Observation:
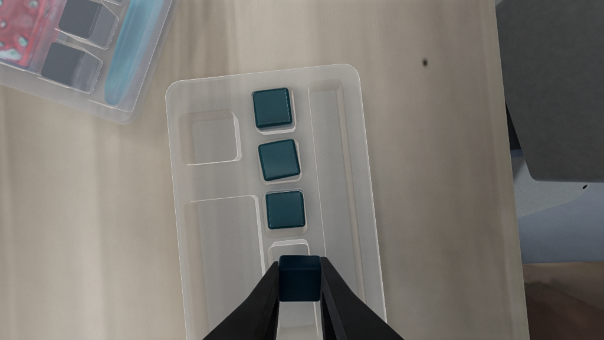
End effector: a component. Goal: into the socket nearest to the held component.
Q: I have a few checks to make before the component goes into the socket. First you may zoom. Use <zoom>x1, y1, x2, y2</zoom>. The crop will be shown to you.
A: <zoom>230, 200, 350, 320</zoom>
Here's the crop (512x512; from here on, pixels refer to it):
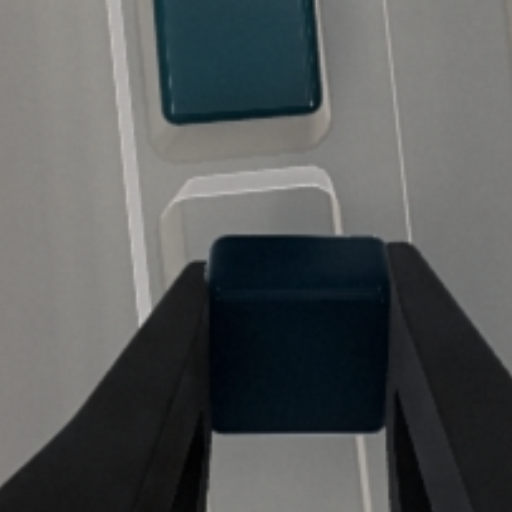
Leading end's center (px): (298, 301)
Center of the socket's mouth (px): (256, 288)
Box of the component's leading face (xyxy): [210, 226, 388, 371]
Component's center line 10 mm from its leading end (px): (299, 369)
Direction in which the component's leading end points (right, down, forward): [-0.02, -0.28, 0.96]
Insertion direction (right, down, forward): [0.00, 0.03, 1.00]
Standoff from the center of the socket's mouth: 4.0 mm
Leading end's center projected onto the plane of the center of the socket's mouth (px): (298, 286)
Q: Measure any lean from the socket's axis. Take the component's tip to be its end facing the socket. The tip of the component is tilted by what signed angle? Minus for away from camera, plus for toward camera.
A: +18°
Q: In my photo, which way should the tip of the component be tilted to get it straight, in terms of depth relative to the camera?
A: Away from the camera
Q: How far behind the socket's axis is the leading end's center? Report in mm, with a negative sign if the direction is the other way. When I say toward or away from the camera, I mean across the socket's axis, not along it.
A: -0.6
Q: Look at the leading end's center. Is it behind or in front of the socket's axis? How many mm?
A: In front, 0.6 mm
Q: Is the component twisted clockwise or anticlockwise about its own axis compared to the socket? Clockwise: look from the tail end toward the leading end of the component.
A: Clockwise
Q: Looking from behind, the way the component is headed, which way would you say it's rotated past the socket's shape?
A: Clockwise.
